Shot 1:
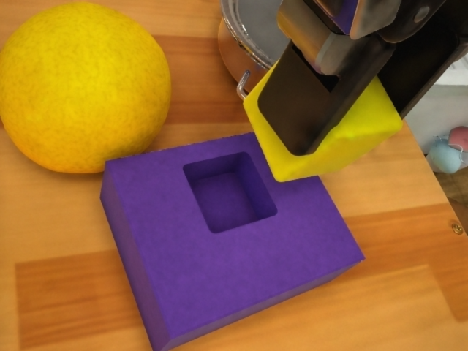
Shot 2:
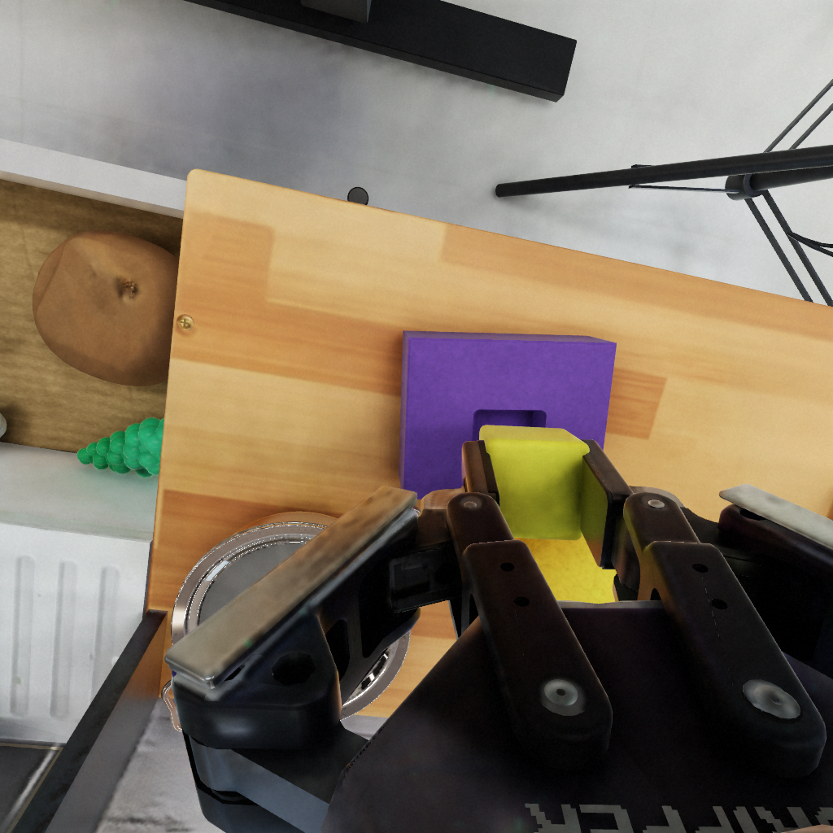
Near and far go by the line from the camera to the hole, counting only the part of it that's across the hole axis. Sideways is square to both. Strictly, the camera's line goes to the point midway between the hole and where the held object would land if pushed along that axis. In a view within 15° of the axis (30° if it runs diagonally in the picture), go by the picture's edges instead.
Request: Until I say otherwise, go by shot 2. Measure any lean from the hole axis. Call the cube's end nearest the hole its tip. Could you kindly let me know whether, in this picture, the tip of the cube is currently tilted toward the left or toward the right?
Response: The tip is tilted toward the right.
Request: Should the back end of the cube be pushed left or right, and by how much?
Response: Right, 8°
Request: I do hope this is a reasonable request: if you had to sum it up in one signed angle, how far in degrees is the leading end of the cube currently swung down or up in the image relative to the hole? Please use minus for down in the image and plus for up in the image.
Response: -7°
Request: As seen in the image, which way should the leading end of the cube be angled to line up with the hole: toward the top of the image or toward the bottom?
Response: top
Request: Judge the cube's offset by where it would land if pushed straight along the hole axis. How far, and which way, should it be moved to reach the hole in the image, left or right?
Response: 6.4 mm right
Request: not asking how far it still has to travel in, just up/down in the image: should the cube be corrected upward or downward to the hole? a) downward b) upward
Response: a
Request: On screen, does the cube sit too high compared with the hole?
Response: Yes
